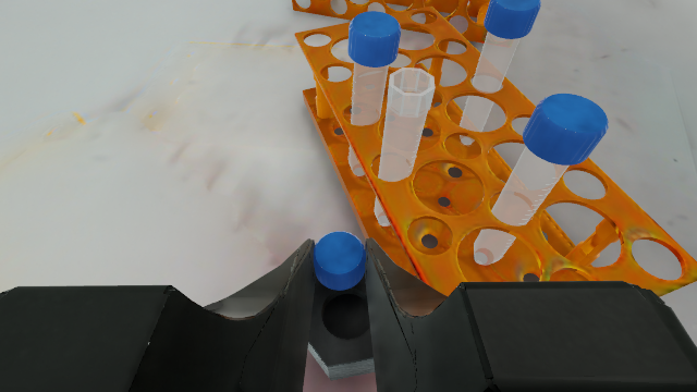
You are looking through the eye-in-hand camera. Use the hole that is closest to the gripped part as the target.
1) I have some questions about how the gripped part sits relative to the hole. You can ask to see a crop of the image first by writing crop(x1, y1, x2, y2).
crop(250, 210, 430, 390)
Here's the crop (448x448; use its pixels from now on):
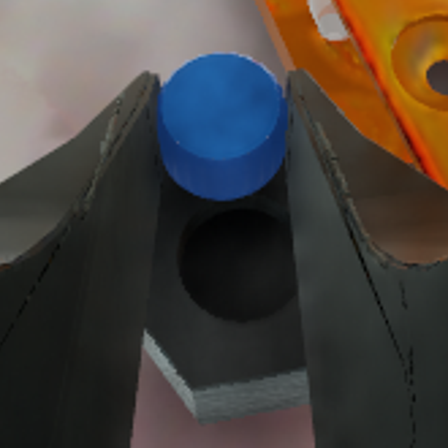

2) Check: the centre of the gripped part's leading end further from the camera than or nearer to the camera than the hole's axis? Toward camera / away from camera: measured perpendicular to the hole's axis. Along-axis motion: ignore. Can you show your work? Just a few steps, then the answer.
Leading end at [222, 139], hole at [241, 254]
Gap along the axis ≈ 14.6 mm
Pushed straight in, it lands at [225, 174]
Its miss has a component of 80.8 px further from the camera
Scale that way ≈ 5.47 px/mm
Offset = 80.8 / 5.47 = 14.8 mm
Answer: further

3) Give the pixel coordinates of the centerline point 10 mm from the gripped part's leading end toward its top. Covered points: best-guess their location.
[221, 111]

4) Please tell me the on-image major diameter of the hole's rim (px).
130 px

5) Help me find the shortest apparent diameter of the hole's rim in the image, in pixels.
128 px

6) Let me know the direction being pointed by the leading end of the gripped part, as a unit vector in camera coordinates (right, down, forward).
[0.01, 0.59, 0.80]
